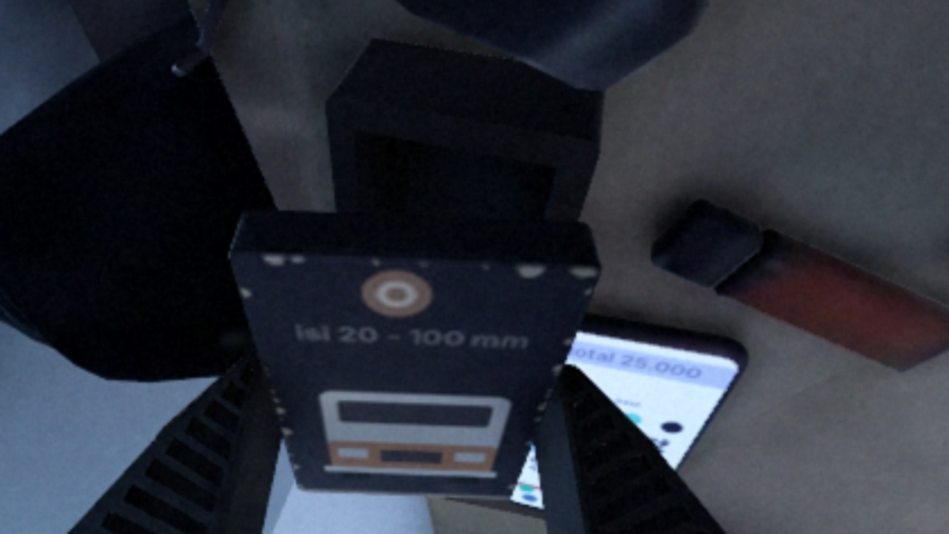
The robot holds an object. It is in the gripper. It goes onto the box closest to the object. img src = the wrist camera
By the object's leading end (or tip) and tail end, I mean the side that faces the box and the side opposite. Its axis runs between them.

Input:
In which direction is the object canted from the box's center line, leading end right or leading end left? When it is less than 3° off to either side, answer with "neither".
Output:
left

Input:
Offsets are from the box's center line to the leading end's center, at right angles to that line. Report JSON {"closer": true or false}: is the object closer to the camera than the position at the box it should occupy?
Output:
{"closer": true}

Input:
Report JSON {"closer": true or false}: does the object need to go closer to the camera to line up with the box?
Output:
{"closer": false}

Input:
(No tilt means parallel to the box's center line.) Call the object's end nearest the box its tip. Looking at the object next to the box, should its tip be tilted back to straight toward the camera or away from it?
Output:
Its tip should be tilted back toward the camera.

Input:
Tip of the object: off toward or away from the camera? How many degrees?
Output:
Away, 3°

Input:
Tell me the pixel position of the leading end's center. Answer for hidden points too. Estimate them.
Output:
[409, 373]

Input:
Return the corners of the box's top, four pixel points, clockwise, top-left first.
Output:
[322, 92], [606, 141], [524, 390], [348, 346]

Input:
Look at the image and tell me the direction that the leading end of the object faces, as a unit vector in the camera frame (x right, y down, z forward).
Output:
[0.03, -0.73, 0.68]

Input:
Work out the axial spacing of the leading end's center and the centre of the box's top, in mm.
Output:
34.8

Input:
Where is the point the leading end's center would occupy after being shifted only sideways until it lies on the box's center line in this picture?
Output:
[408, 378]

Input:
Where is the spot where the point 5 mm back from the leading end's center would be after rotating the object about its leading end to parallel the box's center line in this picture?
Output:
[403, 391]

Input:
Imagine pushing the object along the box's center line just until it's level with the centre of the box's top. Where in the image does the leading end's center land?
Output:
[445, 264]
